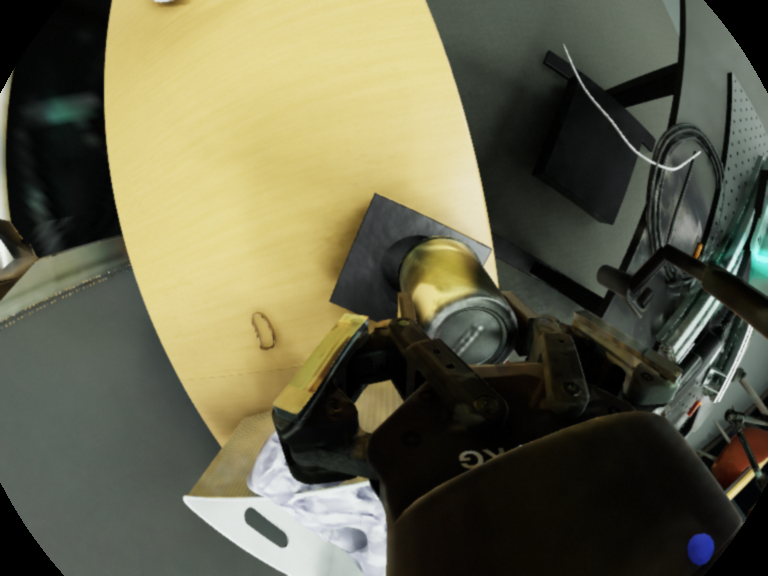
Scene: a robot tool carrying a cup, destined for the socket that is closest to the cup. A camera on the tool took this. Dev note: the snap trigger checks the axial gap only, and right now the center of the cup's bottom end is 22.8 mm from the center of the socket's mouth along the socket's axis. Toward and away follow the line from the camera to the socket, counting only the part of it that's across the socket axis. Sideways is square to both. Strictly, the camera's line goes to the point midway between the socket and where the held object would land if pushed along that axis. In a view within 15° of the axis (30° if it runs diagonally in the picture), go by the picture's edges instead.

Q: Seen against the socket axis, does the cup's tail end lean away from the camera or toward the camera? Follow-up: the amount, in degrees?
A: Away, 3°

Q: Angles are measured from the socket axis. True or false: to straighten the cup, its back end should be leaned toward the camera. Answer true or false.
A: true

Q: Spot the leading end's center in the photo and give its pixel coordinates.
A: [440, 278]

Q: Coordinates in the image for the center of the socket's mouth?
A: [419, 274]

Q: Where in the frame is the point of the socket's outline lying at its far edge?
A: [431, 309]

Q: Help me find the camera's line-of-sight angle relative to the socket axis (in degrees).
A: 15°

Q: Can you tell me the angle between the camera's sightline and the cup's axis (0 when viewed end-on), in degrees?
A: 21°

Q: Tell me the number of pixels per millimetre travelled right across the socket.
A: 1.2

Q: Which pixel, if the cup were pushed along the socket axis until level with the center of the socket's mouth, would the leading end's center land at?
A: [437, 270]

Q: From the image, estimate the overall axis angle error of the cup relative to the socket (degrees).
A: 3°
